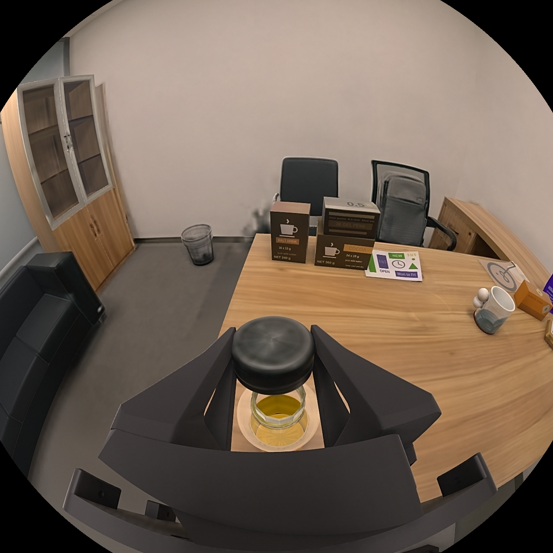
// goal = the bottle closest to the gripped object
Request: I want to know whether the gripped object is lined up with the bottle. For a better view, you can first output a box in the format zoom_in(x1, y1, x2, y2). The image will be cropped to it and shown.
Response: zoom_in(160, 300, 320, 460)
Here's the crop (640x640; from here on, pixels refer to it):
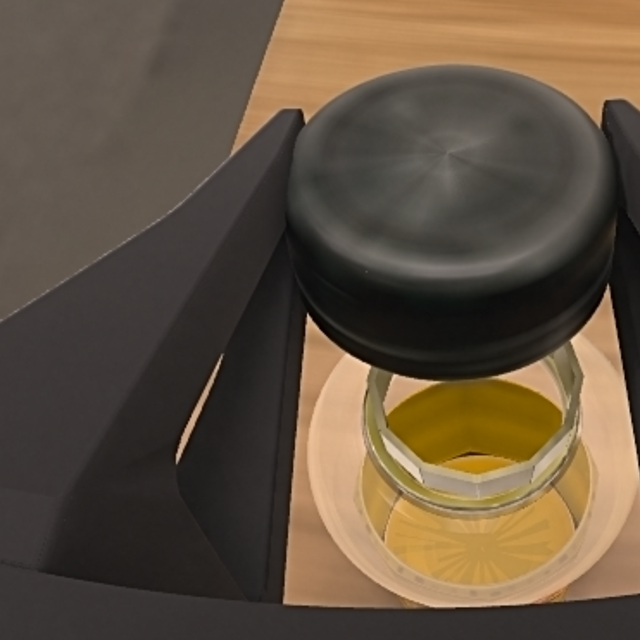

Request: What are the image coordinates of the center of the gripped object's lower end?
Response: [452, 252]

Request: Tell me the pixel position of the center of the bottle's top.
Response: [475, 380]

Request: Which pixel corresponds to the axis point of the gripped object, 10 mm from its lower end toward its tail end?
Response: [449, 200]

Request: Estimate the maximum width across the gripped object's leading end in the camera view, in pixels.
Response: 317

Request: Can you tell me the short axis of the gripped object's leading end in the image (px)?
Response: 235

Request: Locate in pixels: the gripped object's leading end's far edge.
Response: [447, 148]

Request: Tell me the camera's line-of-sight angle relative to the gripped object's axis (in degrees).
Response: 41

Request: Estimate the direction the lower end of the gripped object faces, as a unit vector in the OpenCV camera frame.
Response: [0.02, 0.89, 0.45]

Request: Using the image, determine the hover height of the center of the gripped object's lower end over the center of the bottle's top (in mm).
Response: 38.7

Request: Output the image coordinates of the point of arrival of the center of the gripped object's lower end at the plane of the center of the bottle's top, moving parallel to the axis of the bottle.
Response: [459, 352]

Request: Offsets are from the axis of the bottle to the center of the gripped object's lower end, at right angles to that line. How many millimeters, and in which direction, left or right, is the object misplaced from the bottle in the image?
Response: 2.3 mm, left

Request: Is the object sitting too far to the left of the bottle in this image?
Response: Yes

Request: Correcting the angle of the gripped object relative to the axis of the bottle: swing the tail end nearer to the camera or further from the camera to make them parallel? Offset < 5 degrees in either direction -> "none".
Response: nearer

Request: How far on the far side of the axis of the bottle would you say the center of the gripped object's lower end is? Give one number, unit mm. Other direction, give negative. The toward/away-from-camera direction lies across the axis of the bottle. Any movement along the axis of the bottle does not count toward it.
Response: +5.4

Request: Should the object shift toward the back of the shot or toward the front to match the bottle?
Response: Toward the front

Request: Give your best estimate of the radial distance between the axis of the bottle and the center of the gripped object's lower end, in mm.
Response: 5.9
